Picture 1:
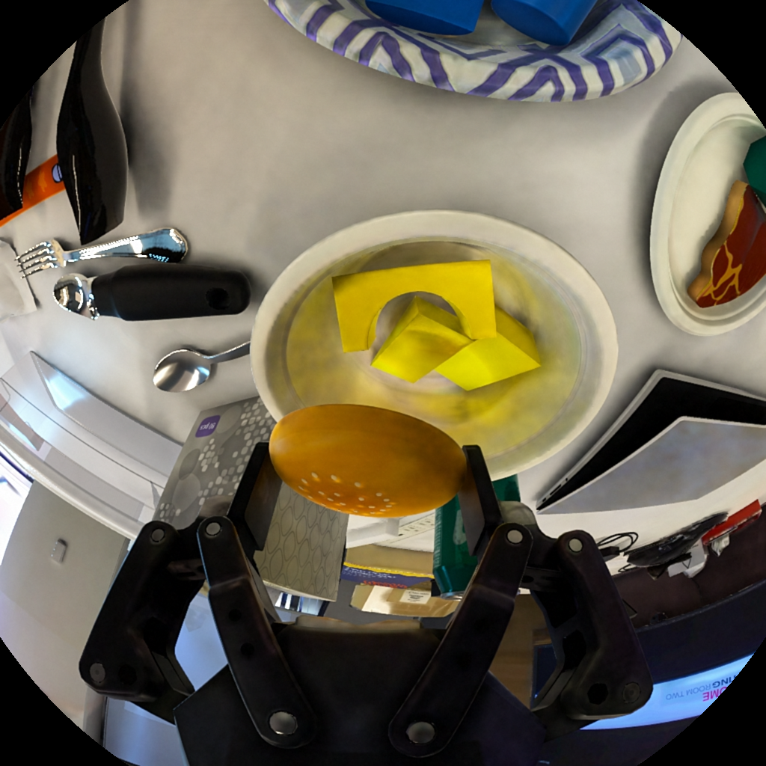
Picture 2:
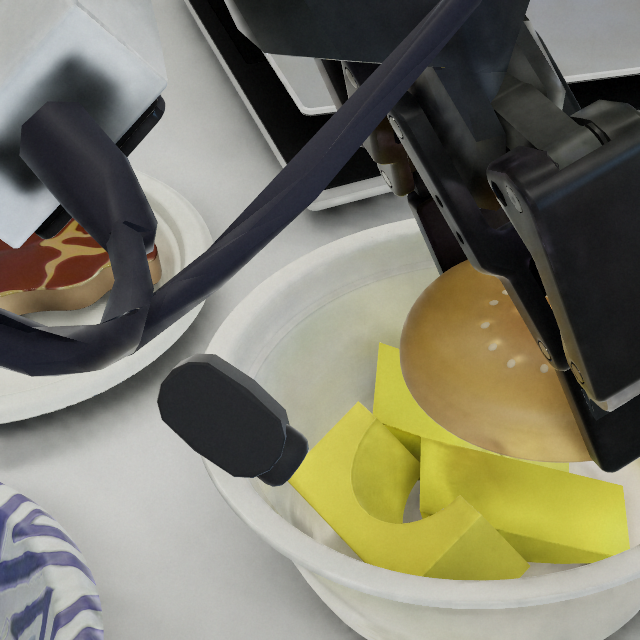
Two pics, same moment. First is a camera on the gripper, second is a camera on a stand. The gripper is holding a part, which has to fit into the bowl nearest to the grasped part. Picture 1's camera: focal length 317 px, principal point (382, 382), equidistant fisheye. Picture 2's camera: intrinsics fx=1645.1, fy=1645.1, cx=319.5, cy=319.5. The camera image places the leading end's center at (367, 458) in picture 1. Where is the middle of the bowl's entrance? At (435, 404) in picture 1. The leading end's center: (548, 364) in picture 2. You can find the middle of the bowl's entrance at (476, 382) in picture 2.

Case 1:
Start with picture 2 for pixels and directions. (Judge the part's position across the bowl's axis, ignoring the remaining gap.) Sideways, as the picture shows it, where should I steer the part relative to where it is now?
Further left
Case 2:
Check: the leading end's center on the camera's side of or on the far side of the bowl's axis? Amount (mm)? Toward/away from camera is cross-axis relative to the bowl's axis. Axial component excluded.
Camera's side, 18.6 mm
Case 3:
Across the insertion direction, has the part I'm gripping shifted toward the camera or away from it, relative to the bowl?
It has shifted toward the camera.
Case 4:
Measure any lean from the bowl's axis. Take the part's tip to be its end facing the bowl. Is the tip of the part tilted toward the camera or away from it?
toward
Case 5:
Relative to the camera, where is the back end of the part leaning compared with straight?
Away from the camera
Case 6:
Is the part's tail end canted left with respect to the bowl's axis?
No
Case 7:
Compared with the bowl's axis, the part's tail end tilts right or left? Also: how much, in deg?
Right, 4°
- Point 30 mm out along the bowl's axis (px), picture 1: (436, 470)
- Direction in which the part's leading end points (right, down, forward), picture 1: [0.10, -0.78, 0.62]
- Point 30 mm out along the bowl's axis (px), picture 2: (475, 295)
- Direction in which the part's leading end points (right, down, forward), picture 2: [-0.01, 0.79, 0.62]
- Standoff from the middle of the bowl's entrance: 22.9 mm
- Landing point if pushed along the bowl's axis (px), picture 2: (547, 430)
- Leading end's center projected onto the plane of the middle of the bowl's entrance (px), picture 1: (374, 411)
